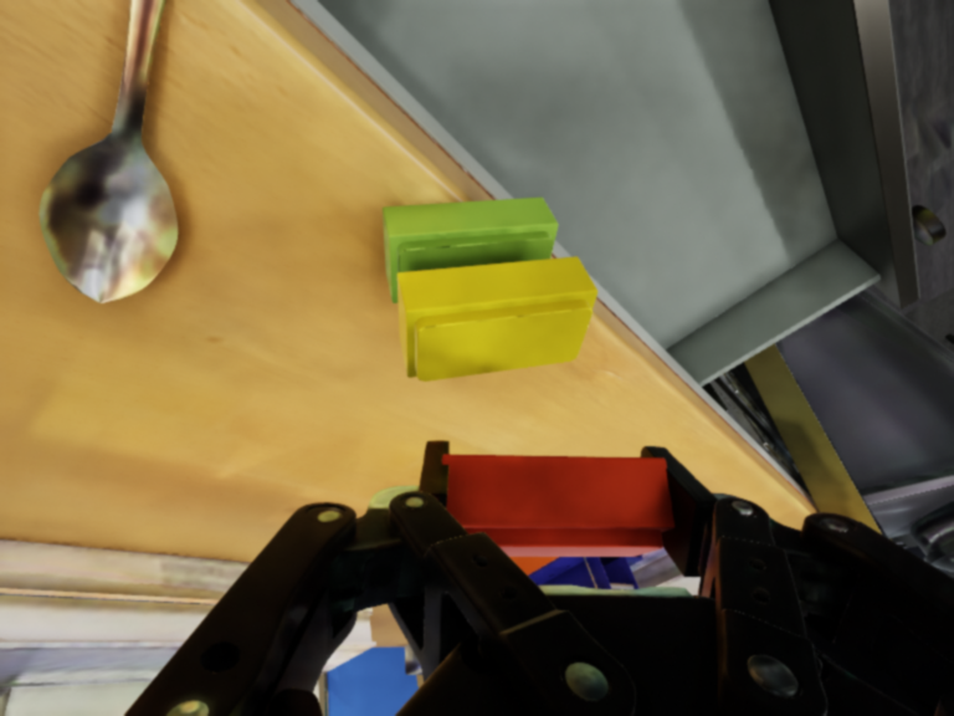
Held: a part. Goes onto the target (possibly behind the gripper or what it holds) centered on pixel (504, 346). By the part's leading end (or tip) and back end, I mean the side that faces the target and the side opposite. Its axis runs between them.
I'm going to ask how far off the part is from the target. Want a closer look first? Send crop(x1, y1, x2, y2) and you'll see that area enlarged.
crop(360, 250, 800, 690)
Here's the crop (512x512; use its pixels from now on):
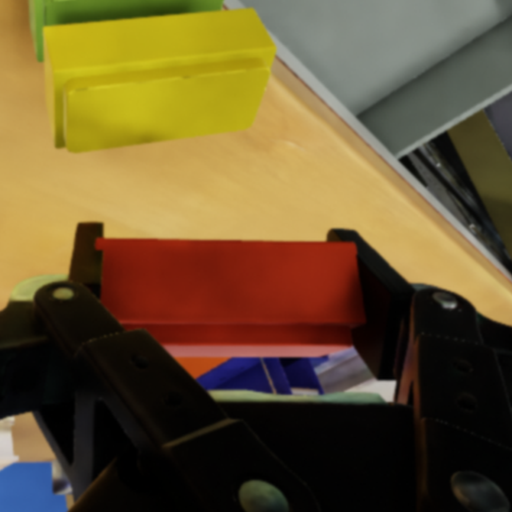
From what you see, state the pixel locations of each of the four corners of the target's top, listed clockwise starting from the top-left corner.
[65, 90], [274, 66], [252, 130], [65, 155]
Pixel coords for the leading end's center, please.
[215, 256]
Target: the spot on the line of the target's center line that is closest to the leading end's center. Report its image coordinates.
[211, 227]
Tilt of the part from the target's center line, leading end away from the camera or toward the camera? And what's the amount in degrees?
10.2° toward
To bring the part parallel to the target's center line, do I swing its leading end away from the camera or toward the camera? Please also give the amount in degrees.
10.2° away
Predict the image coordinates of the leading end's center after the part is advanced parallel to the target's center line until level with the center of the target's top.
[173, 144]
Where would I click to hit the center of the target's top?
[168, 112]
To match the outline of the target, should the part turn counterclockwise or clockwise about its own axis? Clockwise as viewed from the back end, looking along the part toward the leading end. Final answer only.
clockwise
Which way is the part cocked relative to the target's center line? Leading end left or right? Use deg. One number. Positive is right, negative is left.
16.6
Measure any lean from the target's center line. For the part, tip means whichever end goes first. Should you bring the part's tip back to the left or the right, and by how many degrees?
The left, 16.6°
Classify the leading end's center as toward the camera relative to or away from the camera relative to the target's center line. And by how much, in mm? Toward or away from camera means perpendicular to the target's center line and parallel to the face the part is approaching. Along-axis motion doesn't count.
15.6 mm away
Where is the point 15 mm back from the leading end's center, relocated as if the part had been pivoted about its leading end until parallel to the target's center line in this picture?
[234, 308]
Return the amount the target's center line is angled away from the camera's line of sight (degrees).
50.9
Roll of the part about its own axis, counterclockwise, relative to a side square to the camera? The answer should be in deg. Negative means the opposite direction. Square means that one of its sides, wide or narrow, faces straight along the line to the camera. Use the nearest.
-12.0
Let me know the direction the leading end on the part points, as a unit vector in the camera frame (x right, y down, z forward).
[0.00, -0.89, 0.45]
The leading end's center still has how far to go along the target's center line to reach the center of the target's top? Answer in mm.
38.9 mm
